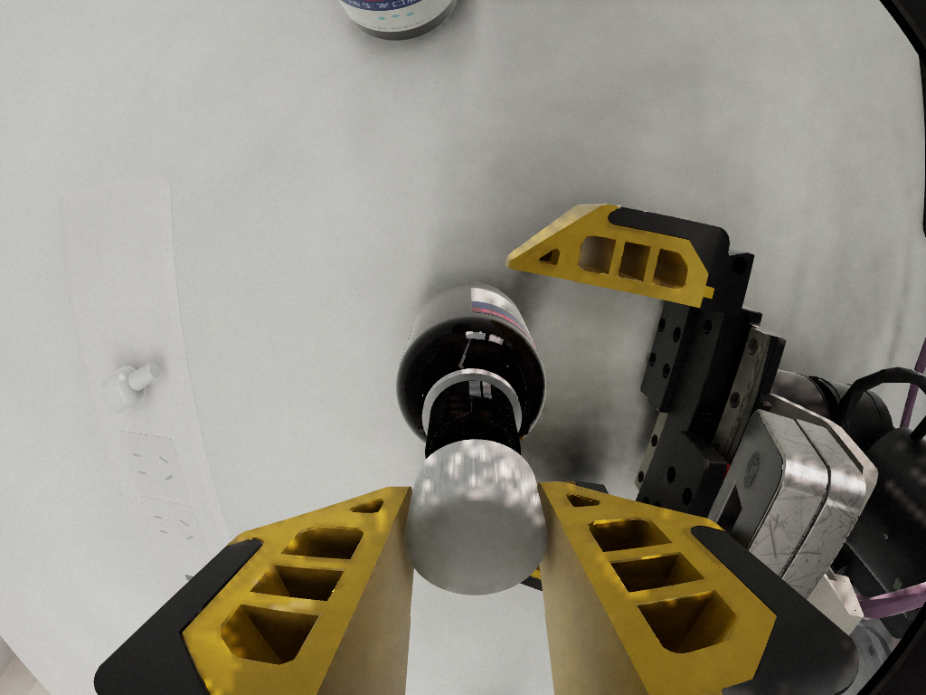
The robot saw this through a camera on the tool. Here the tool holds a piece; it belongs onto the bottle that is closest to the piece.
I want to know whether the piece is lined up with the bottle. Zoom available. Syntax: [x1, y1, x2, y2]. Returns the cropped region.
[380, 370, 630, 620]
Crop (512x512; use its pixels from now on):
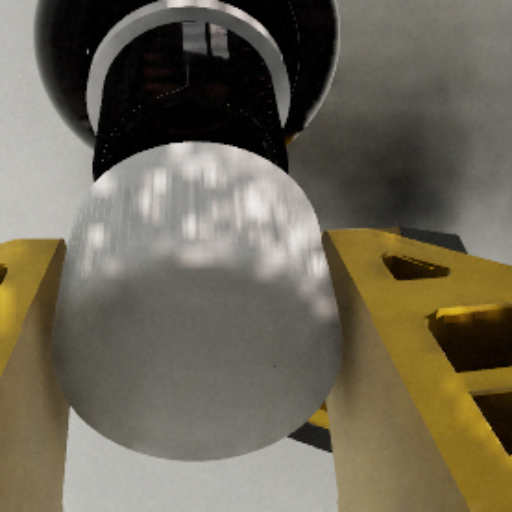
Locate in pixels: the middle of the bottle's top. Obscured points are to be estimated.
[190, 171]
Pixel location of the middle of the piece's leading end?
[194, 252]
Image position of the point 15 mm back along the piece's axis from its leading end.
[196, 338]
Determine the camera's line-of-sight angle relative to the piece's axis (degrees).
34 deg
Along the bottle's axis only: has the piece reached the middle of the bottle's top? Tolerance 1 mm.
no
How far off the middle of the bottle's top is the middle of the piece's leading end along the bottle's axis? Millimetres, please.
12 mm
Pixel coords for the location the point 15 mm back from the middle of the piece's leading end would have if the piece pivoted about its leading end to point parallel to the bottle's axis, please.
[197, 345]
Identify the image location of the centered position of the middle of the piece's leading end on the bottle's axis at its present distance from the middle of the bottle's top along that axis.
[192, 231]
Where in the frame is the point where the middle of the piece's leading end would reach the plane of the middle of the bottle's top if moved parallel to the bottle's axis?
[192, 191]
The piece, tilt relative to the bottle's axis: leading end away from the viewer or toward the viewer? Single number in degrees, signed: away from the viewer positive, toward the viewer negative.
3
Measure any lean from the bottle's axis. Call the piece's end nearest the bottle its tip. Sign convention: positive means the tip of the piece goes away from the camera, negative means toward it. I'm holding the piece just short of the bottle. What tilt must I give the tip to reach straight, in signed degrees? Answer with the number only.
-3
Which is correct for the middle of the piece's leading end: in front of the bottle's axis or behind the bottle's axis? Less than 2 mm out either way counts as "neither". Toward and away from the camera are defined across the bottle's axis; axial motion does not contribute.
behind
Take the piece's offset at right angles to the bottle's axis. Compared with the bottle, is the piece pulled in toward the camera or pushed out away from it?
Pushed out
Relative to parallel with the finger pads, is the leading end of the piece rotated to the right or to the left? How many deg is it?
0 deg
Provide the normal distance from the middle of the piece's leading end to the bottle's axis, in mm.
3 mm
